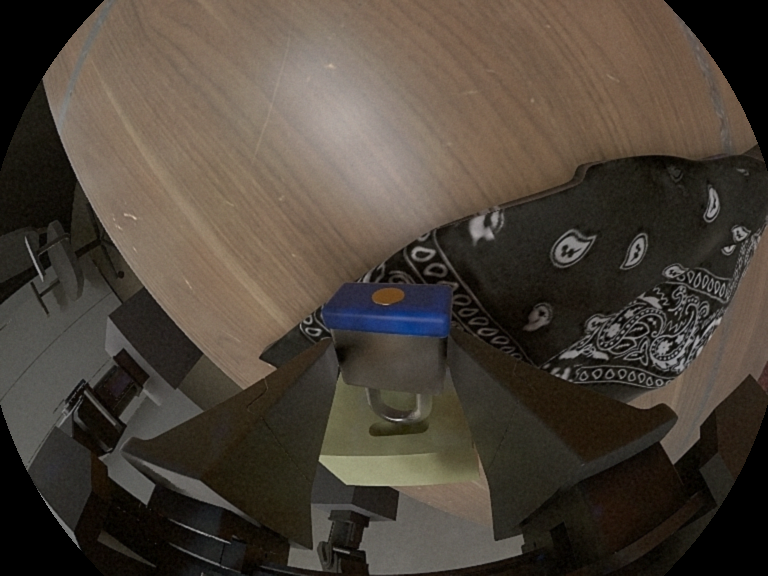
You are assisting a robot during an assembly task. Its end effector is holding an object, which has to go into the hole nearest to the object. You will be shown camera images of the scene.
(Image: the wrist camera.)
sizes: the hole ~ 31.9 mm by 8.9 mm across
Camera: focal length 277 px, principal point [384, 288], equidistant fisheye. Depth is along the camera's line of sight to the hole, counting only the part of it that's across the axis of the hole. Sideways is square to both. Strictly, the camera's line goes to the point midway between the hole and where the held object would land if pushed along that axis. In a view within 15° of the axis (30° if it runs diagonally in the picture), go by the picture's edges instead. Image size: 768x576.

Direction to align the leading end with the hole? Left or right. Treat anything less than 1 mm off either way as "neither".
left

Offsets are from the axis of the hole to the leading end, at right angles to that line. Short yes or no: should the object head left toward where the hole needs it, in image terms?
Yes

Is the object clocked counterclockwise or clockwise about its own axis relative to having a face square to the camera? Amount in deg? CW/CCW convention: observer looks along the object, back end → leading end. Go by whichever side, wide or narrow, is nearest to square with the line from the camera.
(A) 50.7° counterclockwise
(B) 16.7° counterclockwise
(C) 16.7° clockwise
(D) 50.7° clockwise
C

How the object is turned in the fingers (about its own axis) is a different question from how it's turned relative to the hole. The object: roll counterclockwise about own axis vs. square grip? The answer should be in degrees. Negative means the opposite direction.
-14.7

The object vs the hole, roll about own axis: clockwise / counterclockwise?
clockwise

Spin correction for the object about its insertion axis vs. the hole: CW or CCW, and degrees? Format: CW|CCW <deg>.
CCW 6.9

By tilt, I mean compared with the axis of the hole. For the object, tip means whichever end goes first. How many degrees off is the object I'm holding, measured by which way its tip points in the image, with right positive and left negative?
-12.5°

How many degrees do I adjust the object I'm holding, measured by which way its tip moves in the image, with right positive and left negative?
12.5°

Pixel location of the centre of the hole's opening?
[398, 427]

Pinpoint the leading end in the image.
[400, 421]

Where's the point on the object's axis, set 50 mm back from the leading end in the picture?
[393, 344]

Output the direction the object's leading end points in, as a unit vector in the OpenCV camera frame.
[0.10, 0.88, 0.46]

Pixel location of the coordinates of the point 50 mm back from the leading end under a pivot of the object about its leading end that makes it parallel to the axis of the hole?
[362, 349]

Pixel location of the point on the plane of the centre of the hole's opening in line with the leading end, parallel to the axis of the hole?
[403, 427]

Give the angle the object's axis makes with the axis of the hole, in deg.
13.4°
